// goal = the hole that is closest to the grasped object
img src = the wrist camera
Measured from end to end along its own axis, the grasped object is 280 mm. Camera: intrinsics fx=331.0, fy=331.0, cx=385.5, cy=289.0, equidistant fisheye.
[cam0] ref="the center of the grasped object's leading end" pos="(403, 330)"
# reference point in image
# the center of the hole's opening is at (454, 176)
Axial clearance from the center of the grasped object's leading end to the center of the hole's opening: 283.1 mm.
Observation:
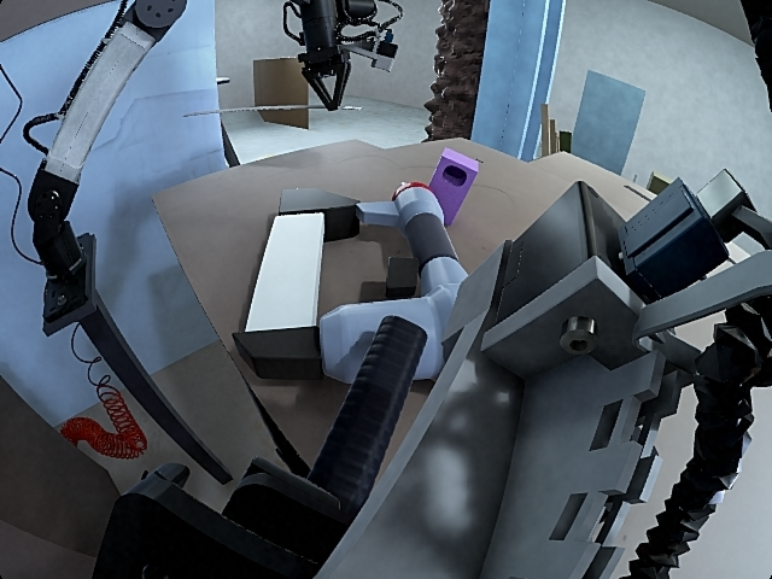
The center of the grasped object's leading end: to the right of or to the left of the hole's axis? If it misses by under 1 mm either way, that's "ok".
left
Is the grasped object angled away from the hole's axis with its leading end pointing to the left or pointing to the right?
right
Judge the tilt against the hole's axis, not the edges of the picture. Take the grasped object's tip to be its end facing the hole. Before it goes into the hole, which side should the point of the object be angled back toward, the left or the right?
It should be angled back toward the left.
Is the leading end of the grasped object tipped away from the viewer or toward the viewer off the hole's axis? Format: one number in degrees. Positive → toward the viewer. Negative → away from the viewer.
2
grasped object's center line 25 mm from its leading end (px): (390, 362)
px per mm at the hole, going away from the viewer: 0.7
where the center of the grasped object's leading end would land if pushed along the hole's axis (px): (448, 173)
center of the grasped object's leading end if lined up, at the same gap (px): (418, 335)
